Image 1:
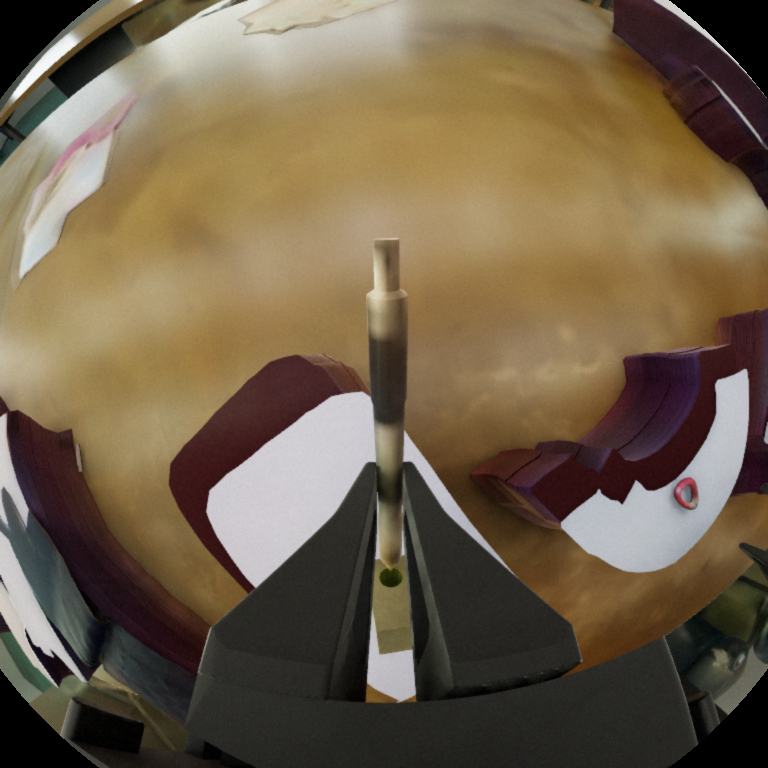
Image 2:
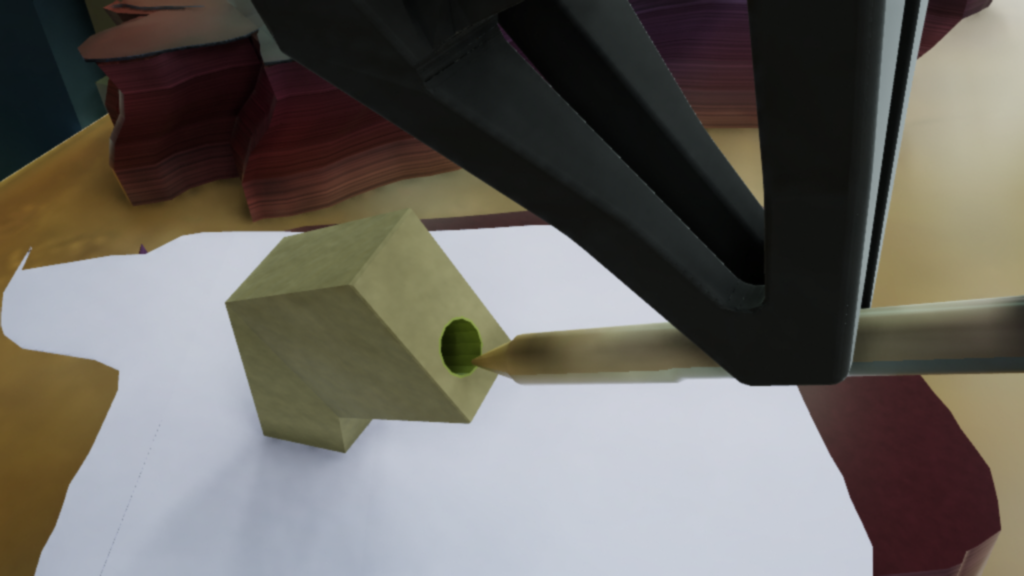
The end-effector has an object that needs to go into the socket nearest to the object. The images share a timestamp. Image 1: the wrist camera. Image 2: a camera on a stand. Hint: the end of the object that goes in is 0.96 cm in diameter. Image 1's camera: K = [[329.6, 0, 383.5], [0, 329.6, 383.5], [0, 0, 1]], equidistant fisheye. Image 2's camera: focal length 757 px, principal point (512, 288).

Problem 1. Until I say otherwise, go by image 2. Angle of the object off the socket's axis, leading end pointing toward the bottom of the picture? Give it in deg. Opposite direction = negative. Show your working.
Leading end at (473, 362)
50 mm back along its center line: (706, 350)
If it were straight, that would be at (708, 355)
The difference has a component of 5.6 px toward the top of the picture
At about 6.64 px/mm, that's 5.6 / 6.64 = 0.8 mm
Its back end leans asin(0.8 / 50) = 1° that way, so its leading end points toward the bottom of the picture
So: 1
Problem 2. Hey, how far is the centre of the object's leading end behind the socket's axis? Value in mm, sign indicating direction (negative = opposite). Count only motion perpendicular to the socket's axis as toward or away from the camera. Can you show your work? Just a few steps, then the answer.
Image 2: leading end at (473, 362), socket at (461, 346)
Image 1: leading end at (390, 569), socket at (390, 577)
Let g be the gap along the axis, d the offset away from image 2's camera, and s the offset downward in image 2
s ≈ 3.0 mm
In image 2 it looks 2.2 mm out along the axis: 0.7 g + 0.71 d - 0.01 s = 2.2
In image 1 it looks -0.1 mm across the axis (right is positive): -0.8 d + 0.6 s = -0.1
Solving: g = 0.8 mm, d = 2.4 mm
So: 2.4
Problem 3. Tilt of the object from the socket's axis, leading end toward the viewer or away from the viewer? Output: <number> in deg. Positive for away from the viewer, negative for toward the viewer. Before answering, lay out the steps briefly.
If it were straight, the object would be seen about 45° from end-on
It's seen about 45° from end-on
Its back end leans 45 - 45 = 0°
So: 0
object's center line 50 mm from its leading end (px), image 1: (390, 505)
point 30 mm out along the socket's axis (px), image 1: (390, 543)
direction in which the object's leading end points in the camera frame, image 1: [0.02, 0.87, 0.49]
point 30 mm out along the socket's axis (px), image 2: (587, 341)
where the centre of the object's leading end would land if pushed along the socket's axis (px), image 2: (470, 362)
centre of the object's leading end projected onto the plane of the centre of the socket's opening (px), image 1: (390, 570)
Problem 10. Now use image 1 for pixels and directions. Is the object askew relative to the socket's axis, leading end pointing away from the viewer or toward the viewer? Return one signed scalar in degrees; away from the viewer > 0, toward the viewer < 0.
1
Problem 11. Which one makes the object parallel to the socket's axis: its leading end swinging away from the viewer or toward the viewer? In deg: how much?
toward, 1°
